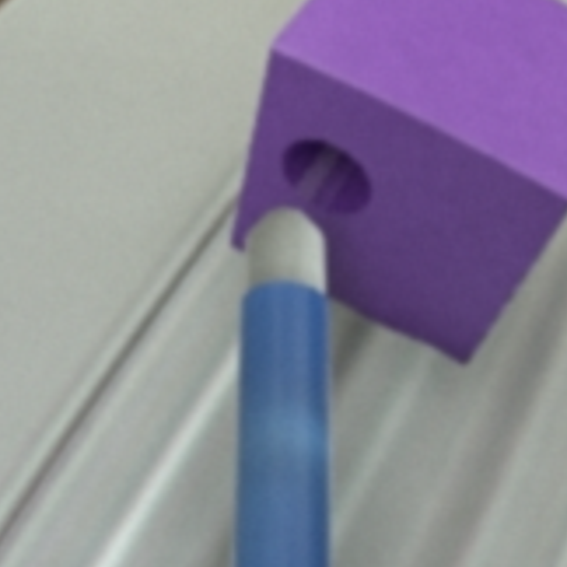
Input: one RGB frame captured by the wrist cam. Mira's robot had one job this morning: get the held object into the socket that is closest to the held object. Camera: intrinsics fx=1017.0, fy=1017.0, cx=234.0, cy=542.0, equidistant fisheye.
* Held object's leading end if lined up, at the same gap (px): (282, 242)
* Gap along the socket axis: 12.5 mm
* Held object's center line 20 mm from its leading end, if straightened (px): (202, 343)
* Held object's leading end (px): (284, 220)
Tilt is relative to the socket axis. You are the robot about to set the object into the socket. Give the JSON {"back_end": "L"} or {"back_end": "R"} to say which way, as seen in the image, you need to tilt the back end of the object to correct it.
{"back_end": "L"}
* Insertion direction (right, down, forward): [0.47, -0.82, 0.33]
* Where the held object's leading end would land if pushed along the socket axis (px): (329, 155)
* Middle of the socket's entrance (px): (326, 177)
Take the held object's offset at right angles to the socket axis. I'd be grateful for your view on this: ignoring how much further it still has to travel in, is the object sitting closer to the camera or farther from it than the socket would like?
closer
